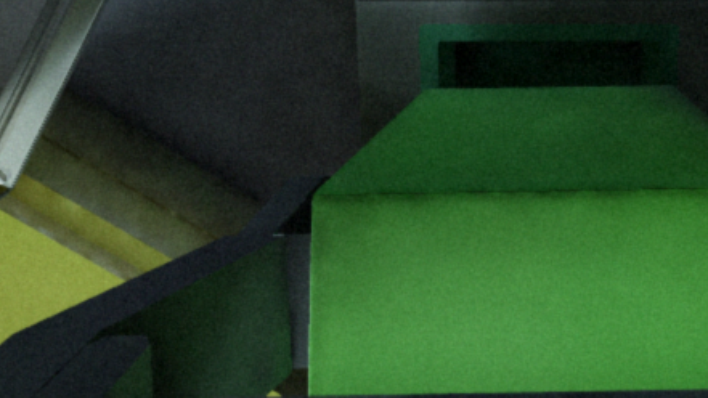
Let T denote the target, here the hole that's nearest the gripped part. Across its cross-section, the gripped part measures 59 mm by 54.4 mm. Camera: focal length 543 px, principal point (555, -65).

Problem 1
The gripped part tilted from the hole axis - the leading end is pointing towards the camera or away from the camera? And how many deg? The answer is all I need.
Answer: 11 deg away

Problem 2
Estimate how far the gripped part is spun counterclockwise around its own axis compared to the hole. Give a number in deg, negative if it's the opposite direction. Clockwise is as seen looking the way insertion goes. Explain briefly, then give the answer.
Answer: Across its leading end, its midline runs from (422, 208) to (677, 203)
Matched to the hole, that would run from (422, 206) to (677, 205)
So it's rolled about 1° counterclockwise
=> 1

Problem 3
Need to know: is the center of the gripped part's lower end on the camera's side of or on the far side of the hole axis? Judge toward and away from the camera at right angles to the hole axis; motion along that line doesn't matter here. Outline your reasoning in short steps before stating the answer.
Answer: Leading end at (550, 205), hole at (549, 138)
Gap along the axis ≈ 24.4 mm
Pushed straight in, it lands at (549, 150)
Its miss has a component of 12.9 px away from the camera
Scale that way ≈ 3.42 px/mm
Offset = 12.9 / 3.42 = 3.8 mm
=> far side

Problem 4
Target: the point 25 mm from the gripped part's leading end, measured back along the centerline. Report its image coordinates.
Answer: (551, 262)

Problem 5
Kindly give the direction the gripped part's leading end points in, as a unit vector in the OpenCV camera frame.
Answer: [-0.01, 0.07, 1.00]
